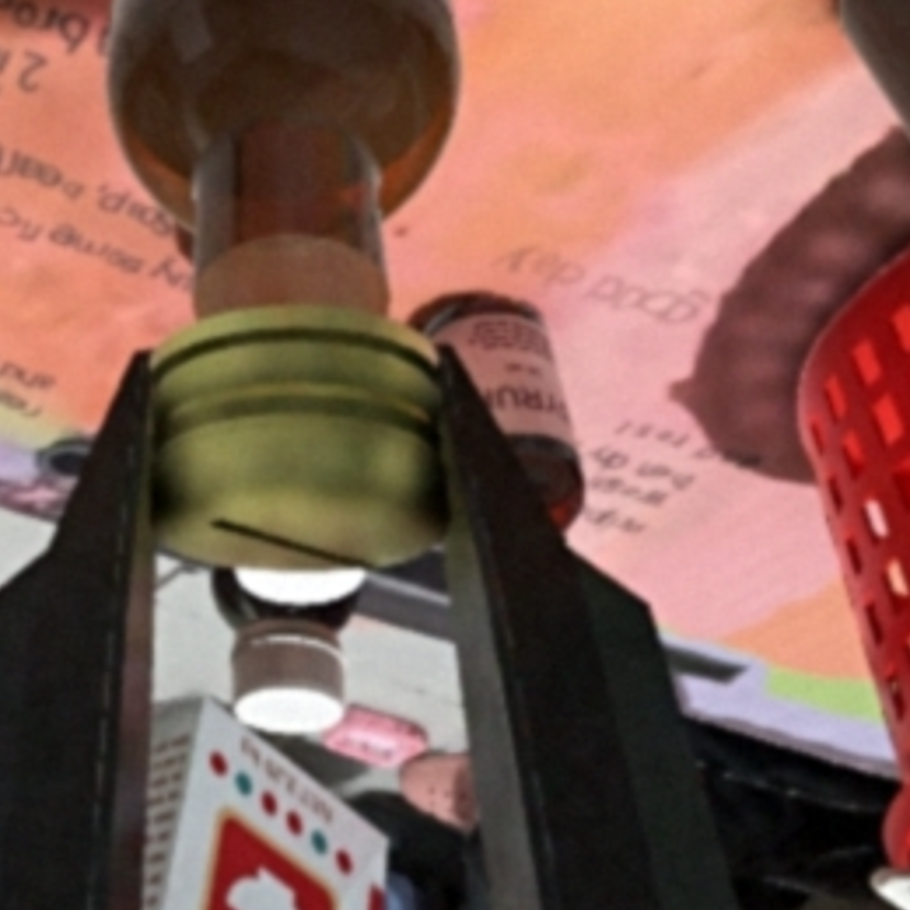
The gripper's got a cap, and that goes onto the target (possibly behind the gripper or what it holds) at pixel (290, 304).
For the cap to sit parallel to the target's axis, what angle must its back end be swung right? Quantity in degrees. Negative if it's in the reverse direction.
0.6

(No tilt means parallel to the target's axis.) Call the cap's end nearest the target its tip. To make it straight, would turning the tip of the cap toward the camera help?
No

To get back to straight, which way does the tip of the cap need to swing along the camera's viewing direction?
Away from the camera

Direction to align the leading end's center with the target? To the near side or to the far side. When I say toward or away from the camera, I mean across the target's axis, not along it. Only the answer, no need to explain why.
far side

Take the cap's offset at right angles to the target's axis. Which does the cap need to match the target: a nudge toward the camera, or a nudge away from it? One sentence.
It needs a nudge away from the camera.

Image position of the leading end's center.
[291, 364]

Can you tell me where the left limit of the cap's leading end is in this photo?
[149, 367]

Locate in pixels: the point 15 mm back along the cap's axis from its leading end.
[296, 504]

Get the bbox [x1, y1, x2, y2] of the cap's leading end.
[148, 299, 438, 417]

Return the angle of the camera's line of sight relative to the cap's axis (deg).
65.9 degrees

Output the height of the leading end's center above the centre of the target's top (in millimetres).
9.9 mm

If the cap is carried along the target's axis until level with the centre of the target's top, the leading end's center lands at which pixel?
[288, 294]
